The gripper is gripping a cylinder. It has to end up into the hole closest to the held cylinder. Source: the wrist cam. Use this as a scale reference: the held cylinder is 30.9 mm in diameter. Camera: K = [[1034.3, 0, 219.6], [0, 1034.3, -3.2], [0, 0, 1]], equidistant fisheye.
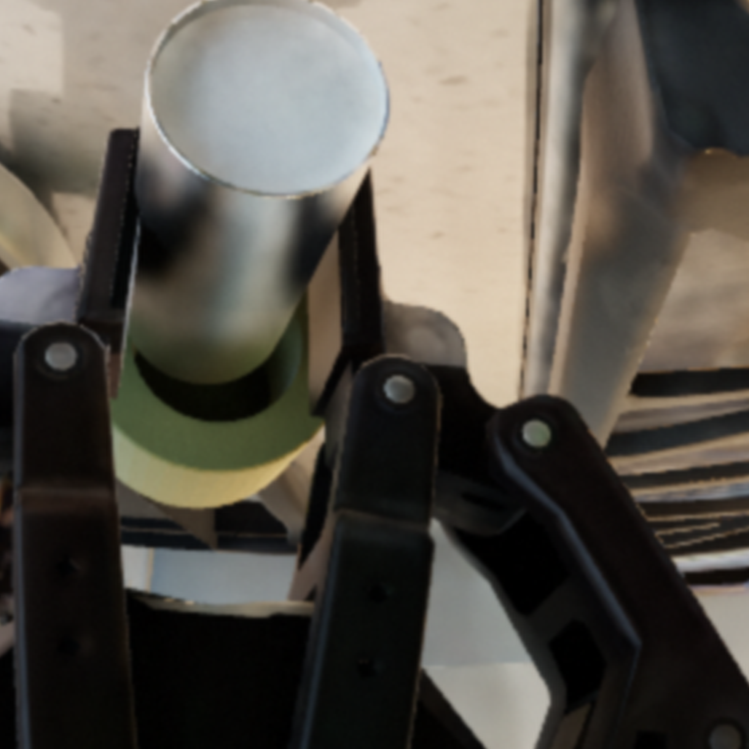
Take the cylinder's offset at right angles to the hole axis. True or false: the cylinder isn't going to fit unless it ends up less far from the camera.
True
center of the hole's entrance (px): (217, 340)
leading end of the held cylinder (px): (204, 307)
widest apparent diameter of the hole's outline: 171 px
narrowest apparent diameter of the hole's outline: 159 px
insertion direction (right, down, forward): [-0.12, 0.60, 0.79]
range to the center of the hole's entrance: 20.0 cm
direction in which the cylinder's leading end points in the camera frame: [-0.12, 0.60, 0.79]
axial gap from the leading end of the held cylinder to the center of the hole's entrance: 1.6 mm
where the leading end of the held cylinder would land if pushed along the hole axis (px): (203, 310)
